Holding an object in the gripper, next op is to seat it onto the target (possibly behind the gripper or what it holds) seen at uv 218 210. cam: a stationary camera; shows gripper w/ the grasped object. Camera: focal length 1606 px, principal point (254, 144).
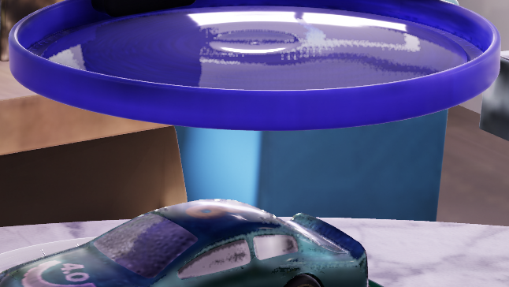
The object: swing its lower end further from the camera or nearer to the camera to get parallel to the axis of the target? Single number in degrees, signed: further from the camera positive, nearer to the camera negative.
-1.3
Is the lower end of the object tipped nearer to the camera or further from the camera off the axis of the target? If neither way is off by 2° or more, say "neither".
neither
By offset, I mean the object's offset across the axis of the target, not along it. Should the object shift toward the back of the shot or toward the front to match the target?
Toward the front
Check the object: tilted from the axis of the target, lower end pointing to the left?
no
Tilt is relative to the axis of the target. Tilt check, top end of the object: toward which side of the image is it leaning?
Left
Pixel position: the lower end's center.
(254, 65)
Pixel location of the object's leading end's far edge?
(255, 12)
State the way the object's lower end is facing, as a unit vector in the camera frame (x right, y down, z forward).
[-0.01, 0.95, 0.30]
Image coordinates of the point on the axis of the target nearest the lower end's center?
(227, 75)
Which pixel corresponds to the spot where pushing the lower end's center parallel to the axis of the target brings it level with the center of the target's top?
(244, 196)
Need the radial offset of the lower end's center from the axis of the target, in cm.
1.0 cm
